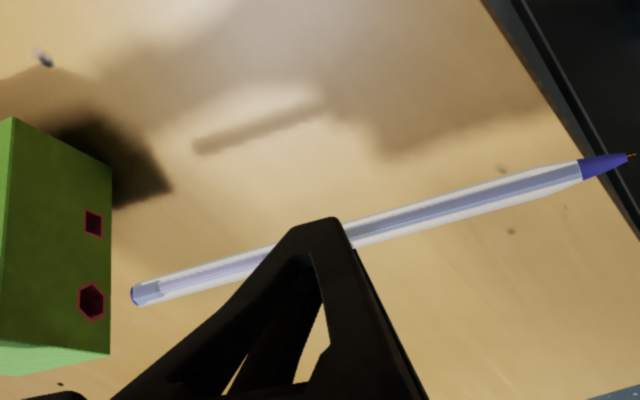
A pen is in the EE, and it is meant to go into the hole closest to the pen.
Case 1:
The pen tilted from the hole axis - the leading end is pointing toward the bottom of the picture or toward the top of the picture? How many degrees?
1° down
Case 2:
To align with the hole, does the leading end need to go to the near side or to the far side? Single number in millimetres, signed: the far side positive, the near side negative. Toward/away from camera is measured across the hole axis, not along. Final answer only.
2
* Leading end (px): (136, 296)
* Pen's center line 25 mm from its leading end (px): (203, 277)
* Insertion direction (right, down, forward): [-0.91, 0.26, 0.33]
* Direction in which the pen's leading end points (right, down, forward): [-0.90, 0.28, 0.33]
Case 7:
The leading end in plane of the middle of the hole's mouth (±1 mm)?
No
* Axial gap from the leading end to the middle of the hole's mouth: 19 mm
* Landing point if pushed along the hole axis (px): (89, 309)
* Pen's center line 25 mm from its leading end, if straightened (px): (204, 279)
